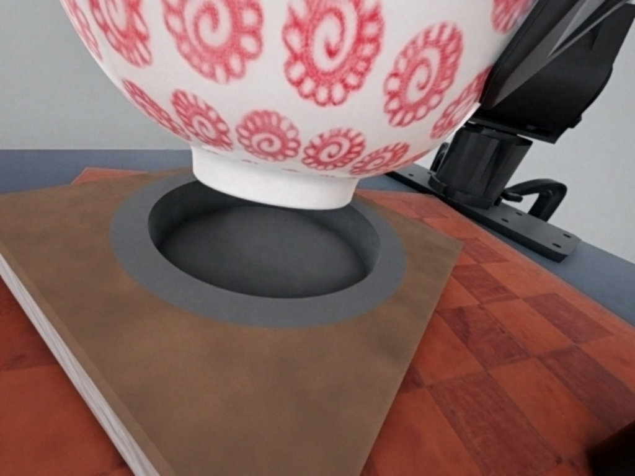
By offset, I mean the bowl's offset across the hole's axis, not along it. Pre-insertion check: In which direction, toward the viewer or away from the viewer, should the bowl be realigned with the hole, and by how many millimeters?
Away from the viewer, 7.3 mm
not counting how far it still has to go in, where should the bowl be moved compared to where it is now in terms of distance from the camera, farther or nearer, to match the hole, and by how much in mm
farther, 7.3 mm
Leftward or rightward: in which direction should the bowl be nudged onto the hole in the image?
Rightward
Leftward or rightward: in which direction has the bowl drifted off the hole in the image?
Leftward
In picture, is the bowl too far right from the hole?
No
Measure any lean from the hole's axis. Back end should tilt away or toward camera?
toward
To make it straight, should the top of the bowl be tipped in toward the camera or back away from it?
It should be tipped 11 degrees in toward the camera.
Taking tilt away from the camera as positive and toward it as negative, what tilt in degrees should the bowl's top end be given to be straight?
-11°
